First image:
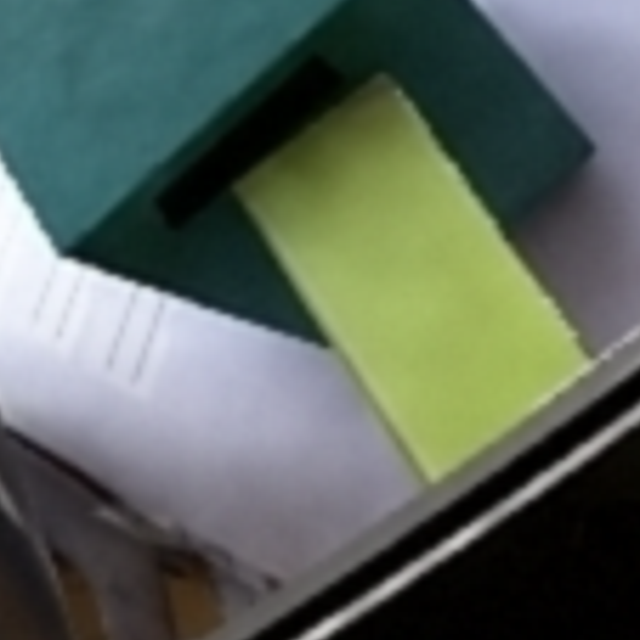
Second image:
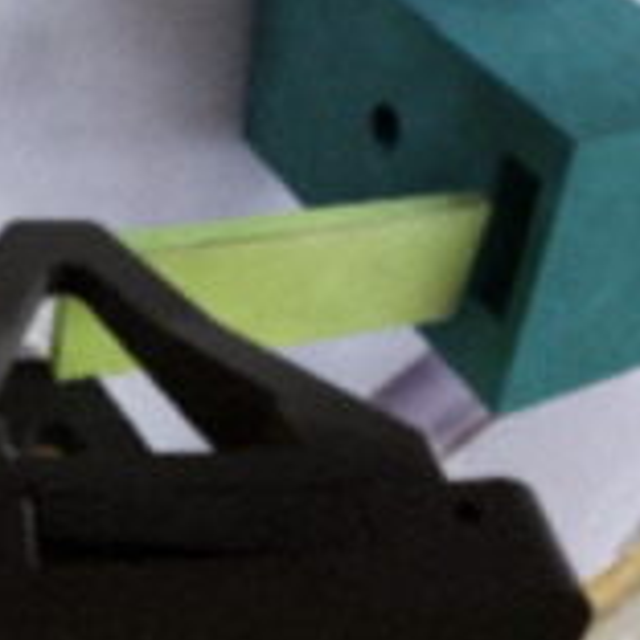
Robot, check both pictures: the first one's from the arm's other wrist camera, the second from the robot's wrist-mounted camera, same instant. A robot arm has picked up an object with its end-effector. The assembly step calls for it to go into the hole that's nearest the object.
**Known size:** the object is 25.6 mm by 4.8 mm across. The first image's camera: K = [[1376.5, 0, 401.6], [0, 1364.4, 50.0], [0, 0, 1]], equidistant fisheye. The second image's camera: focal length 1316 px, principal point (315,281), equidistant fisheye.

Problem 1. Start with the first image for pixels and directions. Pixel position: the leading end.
(313,133)
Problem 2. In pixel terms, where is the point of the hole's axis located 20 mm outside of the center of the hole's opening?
(327,258)
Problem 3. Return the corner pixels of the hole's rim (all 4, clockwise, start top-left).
(137,214), (315,53), (347,78), (177,231)
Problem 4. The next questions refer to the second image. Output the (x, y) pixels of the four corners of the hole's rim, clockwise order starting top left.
(504,148), (542,181), (501,325), (468,291)
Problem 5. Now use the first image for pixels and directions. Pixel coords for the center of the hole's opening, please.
(243,146)
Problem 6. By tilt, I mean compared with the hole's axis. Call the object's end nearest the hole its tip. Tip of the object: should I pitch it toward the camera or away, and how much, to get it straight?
Away, 4°
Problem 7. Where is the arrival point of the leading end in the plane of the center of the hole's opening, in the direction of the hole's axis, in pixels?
(303,122)
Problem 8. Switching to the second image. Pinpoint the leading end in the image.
(464,255)
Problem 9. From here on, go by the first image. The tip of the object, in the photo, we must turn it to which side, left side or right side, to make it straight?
left
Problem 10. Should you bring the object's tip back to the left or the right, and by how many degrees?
The left, 4°
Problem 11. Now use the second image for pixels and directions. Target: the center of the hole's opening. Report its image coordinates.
(503,239)
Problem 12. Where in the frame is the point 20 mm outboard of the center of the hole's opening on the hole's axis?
(409,264)
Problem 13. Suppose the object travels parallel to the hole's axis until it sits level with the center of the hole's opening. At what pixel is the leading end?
(474,252)
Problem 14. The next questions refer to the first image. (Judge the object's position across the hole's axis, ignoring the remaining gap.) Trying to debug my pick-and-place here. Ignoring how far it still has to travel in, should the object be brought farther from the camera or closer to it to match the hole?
Closer
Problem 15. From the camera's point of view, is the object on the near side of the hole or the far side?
The far side.
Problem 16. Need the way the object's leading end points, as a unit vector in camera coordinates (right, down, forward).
[-0.53, -0.74, 0.43]
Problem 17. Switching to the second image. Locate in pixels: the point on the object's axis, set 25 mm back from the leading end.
(345,272)
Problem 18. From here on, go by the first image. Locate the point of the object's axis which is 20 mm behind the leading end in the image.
(392,252)
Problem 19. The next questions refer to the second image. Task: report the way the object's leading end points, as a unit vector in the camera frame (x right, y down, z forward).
[0.87, -0.13, 0.48]
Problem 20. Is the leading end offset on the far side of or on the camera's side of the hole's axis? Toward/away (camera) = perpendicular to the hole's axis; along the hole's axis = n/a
far side
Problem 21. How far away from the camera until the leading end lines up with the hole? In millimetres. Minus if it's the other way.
-9.5
